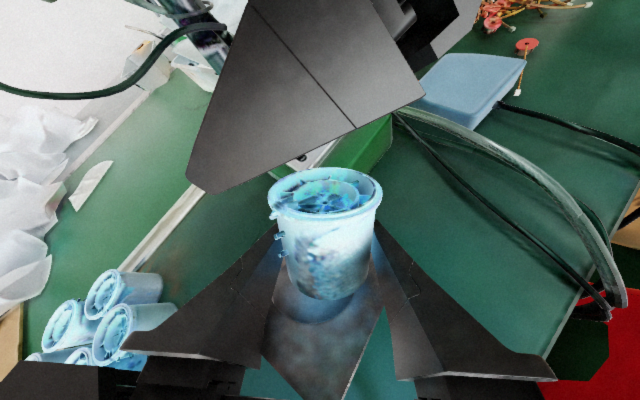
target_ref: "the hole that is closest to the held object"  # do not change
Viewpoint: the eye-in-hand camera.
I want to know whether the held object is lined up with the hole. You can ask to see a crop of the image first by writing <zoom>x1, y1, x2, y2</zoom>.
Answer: <zoom>220, 160, 450, 390</zoom>
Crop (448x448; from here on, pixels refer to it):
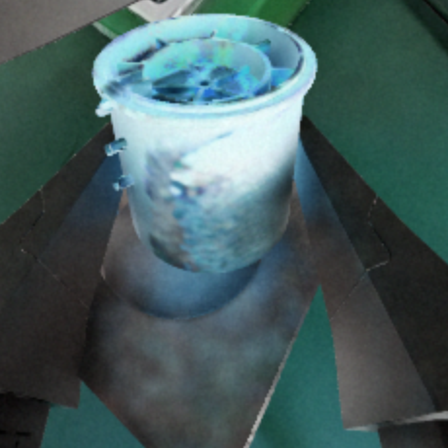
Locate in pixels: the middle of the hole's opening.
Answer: (179, 222)
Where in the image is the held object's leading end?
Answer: (209, 200)
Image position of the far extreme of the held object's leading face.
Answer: (205, 147)
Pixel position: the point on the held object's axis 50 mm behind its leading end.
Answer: (203, 67)
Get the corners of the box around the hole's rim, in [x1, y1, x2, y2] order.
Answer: [93, 152, 265, 319]
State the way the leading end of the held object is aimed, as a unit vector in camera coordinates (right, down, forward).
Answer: [0.05, 0.86, 0.52]
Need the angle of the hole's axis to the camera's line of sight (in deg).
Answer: 27 deg
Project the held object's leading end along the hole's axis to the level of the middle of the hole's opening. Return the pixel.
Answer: (209, 208)
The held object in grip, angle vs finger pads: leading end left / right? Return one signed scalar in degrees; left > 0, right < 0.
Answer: 0
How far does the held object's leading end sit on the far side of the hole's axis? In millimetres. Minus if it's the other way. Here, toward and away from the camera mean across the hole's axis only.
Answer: 4
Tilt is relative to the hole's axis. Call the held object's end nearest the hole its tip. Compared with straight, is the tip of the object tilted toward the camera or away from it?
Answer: The tip is tilted 11° toward the camera.
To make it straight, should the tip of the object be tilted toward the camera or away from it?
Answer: The tip should be tilted 11° away from the camera.
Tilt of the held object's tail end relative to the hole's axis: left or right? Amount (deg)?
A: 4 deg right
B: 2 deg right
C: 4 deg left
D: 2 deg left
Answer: D
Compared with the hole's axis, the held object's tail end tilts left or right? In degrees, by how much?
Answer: left, 2 deg
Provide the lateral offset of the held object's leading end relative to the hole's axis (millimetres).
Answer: 11 mm
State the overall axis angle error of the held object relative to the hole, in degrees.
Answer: 11 deg
